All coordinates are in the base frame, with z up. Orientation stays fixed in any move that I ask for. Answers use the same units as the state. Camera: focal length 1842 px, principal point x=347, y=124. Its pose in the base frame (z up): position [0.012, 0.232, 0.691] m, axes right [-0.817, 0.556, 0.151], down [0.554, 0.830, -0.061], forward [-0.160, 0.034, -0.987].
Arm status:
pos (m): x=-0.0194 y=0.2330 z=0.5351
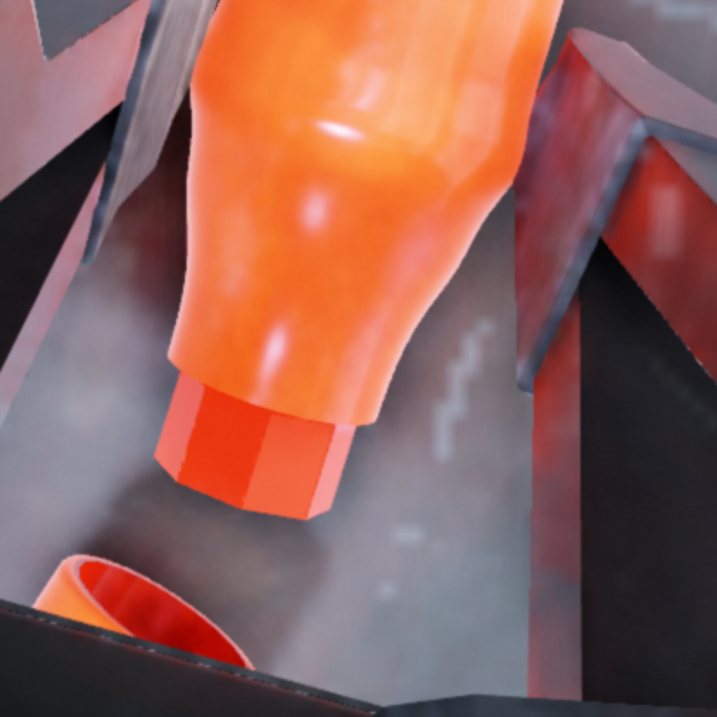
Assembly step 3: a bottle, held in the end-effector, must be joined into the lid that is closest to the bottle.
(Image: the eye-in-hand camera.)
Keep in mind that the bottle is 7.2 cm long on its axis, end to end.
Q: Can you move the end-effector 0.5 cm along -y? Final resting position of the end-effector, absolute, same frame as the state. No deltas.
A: x=-0.0194 y=0.2280 z=0.5351
